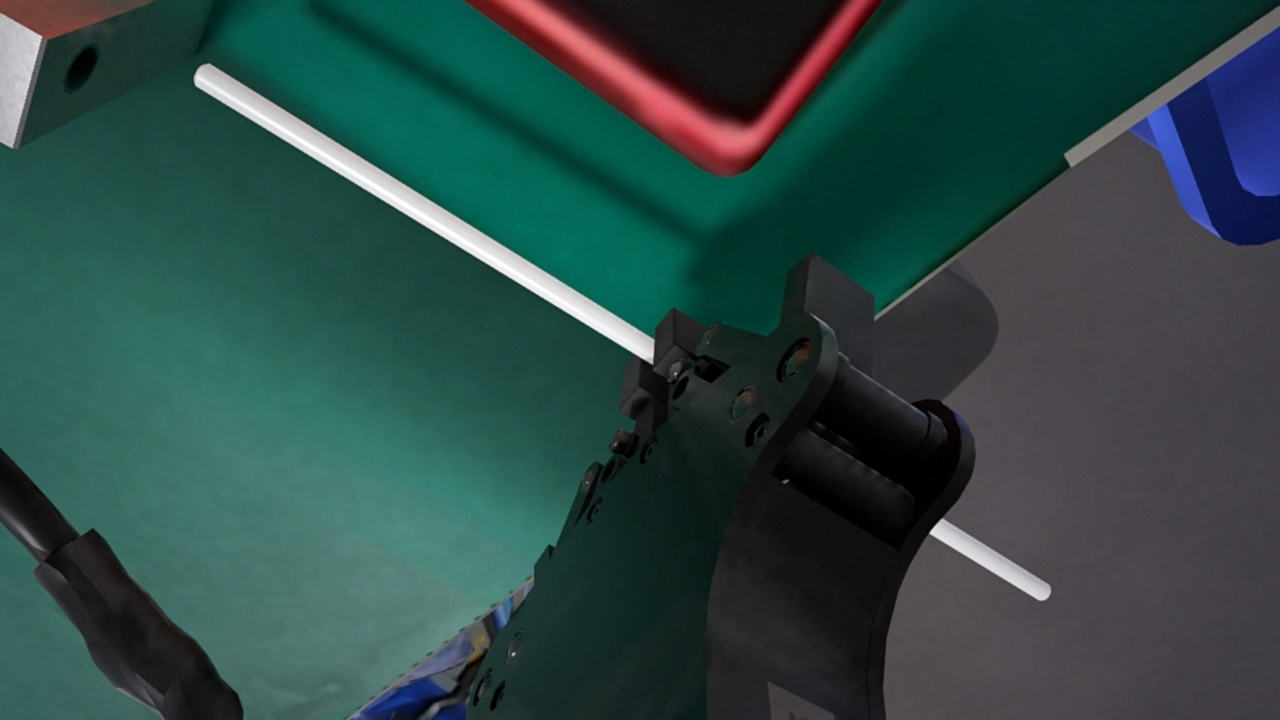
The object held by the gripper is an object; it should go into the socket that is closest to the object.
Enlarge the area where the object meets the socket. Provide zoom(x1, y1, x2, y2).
zoom(10, 0, 360, 350)
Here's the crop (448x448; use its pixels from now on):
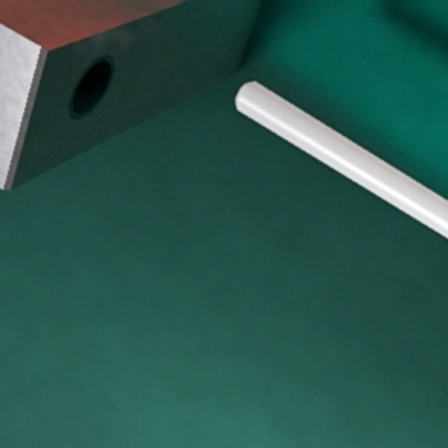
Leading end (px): (242, 93)
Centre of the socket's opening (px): (92, 87)
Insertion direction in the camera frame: [-0.82, -0.47, -0.32]
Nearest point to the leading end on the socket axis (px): (178, 136)
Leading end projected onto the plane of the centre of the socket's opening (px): (166, 48)
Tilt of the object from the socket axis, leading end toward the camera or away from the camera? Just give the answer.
Away
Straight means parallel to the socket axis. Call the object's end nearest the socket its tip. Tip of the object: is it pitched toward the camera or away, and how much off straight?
Away, 3°
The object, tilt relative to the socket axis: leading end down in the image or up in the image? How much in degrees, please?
1° up
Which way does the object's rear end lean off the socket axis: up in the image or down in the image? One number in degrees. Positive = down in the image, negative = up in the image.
1
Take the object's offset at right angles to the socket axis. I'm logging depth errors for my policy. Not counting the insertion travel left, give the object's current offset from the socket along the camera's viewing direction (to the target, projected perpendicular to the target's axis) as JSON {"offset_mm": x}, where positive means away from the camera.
{"offset_mm": 14}
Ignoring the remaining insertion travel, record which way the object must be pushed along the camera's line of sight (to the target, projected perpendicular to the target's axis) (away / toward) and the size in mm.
Toward, 14 mm
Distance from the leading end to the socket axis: 17 mm
